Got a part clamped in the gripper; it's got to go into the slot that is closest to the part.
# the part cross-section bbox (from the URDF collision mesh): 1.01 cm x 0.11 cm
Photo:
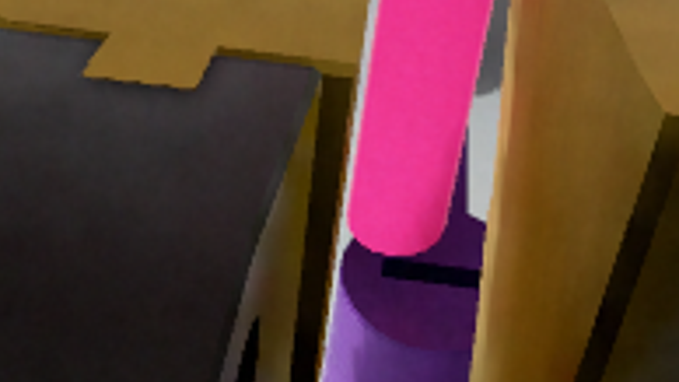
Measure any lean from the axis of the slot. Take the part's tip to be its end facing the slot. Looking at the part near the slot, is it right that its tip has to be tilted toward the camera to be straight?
No
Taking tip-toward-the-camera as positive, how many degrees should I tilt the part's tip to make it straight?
-2 degrees
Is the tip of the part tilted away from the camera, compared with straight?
No
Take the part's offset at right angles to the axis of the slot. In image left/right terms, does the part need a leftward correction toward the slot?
No
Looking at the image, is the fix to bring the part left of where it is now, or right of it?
The fix is to bring it right.
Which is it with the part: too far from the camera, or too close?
Too close to the camera, 4.4 mm.
